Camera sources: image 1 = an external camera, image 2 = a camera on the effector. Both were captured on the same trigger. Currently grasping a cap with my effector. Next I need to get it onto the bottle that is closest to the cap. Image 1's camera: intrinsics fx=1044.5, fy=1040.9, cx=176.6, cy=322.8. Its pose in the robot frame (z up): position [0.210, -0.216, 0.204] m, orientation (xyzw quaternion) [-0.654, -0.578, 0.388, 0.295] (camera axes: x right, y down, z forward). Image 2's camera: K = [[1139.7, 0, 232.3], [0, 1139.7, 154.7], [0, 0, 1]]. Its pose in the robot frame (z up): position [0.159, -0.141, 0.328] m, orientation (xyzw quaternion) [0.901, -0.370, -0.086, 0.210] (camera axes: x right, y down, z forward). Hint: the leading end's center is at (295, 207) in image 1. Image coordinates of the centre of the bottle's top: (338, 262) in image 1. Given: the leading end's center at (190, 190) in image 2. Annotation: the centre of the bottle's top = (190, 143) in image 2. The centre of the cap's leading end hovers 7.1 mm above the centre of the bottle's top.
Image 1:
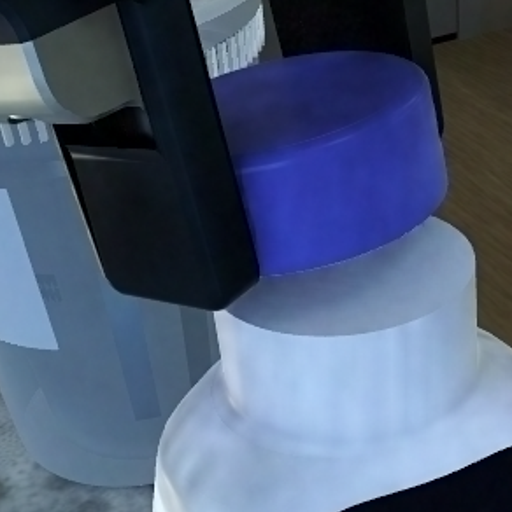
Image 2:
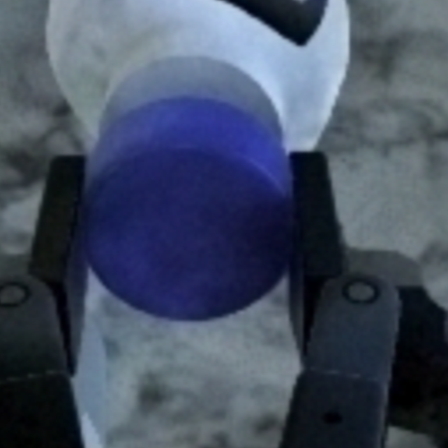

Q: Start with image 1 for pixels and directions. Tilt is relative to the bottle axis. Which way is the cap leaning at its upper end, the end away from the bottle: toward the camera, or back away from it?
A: Back away from it
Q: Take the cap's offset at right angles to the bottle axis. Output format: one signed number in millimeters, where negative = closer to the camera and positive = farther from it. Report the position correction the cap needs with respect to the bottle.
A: -3.8
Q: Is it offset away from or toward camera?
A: Away
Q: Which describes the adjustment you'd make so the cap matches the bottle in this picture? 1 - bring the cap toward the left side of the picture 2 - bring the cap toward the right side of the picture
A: 2
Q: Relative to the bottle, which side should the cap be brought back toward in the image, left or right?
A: Right
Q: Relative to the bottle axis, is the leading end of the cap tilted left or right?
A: right
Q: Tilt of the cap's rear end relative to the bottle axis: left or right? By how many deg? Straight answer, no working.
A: left, 4.7 degrees
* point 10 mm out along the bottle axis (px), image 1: (331, 195)
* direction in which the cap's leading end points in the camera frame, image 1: [0.24, 0.85, 0.47]
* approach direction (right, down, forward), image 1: [0.17, 0.83, 0.52]
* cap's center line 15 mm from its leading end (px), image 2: (189, 237)
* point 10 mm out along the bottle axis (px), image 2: (188, 167)
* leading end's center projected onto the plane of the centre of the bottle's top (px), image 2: (191, 172)
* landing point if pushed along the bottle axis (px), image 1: (301, 252)
